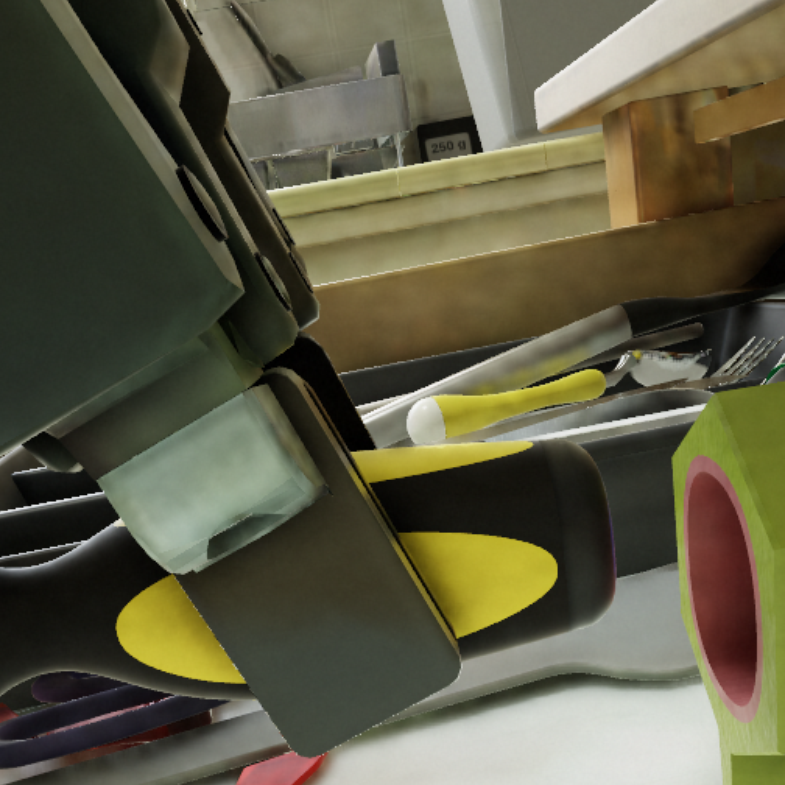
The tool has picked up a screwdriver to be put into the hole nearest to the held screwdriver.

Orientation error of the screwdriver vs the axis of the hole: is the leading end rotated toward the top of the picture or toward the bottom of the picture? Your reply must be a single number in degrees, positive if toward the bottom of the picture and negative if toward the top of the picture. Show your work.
Leading end at (609, 526)
50 mm back along its center line: (213, 591)
If it were straight, that would be at (212, 591)
The difference has a component of 0.2 px toward the bottom of the picture
At about 8.02 px/mm, that's 0.2 / 8.02 = 0.0 mm
Its rear end leans asin(0.0 / 50) = 0° that way
Answer: 0

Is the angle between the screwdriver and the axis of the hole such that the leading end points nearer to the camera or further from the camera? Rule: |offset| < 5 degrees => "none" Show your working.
If it were straight, the screwdriver would be seen about 81° from end-on
It's seen about 81° from end-on
Its rear end leans 81 - 81 = 0°
Answer: none

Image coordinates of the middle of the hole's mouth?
(719, 588)

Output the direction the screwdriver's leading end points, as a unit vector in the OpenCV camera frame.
[0.99, -0.16, -0.05]

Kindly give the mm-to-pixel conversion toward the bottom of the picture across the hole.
8.1

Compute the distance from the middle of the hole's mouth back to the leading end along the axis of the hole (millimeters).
12.2

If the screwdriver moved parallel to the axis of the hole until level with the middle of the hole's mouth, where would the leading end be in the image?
(708, 510)
